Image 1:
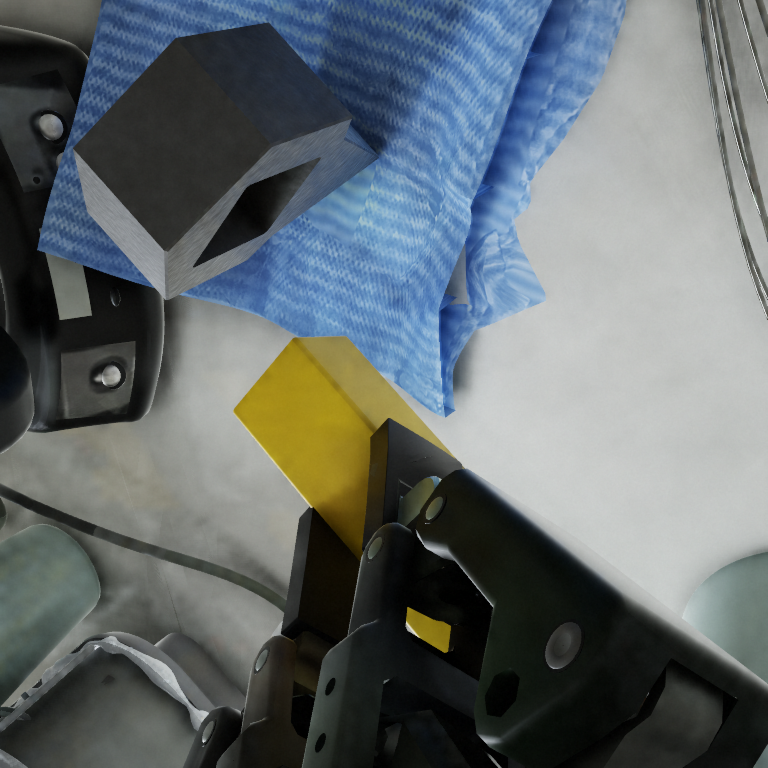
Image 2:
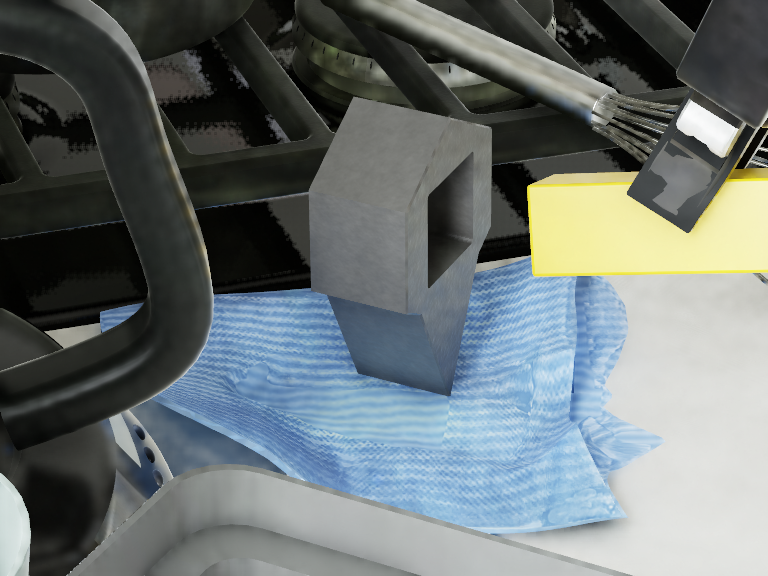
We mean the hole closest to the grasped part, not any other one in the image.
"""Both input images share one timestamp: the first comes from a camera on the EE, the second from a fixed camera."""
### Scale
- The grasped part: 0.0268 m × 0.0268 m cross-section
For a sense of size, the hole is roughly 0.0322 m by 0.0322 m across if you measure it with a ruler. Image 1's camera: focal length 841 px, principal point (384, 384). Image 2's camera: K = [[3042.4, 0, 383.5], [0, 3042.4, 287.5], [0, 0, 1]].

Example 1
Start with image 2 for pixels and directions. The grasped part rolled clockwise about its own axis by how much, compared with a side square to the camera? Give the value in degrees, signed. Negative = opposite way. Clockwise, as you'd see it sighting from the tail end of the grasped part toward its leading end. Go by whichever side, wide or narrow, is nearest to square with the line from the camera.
-7.5
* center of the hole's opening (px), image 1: (257, 211)
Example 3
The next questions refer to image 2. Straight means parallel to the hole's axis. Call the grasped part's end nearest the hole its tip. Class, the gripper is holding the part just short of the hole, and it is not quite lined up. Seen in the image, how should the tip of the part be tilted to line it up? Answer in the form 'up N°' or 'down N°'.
up 13.7°
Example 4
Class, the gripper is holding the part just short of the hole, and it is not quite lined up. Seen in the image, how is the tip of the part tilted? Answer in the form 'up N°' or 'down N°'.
down 13.7°
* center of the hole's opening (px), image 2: (450, 219)
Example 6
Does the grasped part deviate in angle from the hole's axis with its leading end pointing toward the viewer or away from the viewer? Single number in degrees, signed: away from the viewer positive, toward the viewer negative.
-2.3
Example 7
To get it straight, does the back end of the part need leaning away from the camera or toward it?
Toward the camera
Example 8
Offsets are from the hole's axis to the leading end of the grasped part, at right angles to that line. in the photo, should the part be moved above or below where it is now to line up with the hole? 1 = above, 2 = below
2
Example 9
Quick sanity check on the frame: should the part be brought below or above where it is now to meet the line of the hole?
Below
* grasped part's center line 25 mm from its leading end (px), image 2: (625, 223)
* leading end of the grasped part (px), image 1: (289, 371)
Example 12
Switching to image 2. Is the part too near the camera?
Yes
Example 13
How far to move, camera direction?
21 mm away from the camera.
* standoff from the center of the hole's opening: 37 mm
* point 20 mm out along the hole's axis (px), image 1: (308, 268)
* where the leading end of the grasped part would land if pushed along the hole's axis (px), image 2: (428, 198)
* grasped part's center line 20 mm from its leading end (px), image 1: (338, 427)
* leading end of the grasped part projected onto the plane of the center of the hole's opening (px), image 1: (195, 265)
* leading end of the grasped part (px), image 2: (542, 225)
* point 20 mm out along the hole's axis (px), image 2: (510, 233)
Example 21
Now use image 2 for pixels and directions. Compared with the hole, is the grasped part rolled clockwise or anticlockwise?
clockwise
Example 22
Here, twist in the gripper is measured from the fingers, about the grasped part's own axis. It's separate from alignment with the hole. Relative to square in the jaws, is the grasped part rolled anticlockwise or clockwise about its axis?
clockwise
